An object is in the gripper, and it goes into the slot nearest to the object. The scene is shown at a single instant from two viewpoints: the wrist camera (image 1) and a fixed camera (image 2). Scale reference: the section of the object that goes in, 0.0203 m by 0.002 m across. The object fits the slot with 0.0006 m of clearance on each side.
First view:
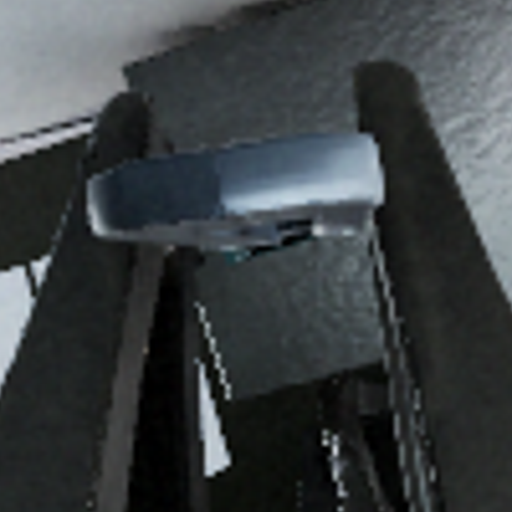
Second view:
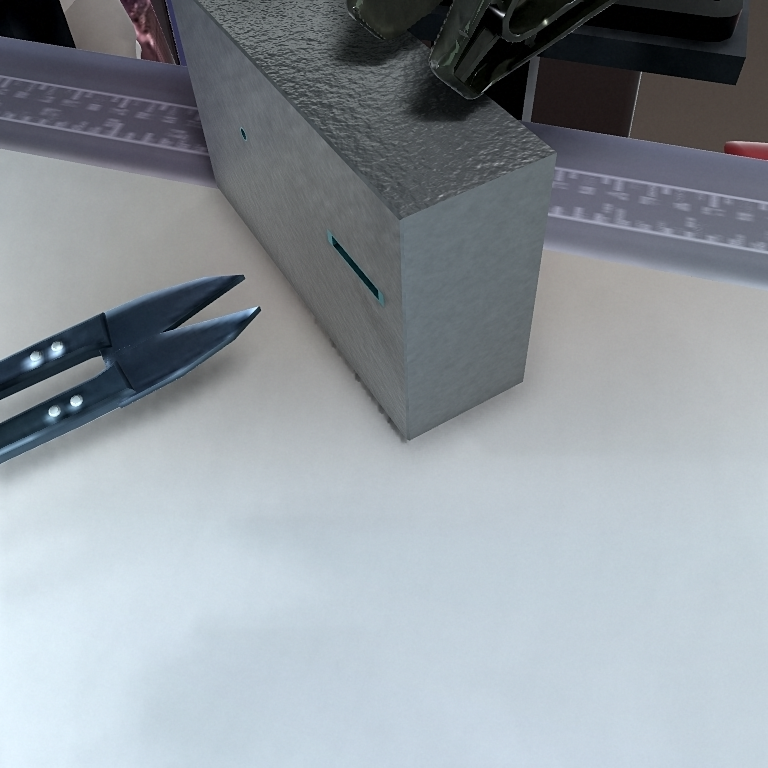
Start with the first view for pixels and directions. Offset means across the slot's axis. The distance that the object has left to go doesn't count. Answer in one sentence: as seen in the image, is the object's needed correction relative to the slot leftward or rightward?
Its needed correction is leftward.
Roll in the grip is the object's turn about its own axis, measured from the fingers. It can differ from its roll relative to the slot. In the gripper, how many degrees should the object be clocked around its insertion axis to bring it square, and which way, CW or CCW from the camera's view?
3° CW
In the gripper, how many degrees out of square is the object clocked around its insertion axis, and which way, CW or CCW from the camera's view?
3° CCW
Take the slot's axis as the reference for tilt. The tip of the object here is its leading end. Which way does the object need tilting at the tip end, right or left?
Right
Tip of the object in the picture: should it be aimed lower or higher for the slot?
higher
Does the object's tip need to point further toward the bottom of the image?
No
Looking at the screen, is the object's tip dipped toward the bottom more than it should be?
Yes
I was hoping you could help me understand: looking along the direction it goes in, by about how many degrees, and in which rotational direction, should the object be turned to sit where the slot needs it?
9° counterclockwise
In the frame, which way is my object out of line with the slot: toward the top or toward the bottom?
top
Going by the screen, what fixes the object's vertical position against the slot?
Bring it lower
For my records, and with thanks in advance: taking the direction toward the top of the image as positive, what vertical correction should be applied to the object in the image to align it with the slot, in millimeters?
-5.4 mm
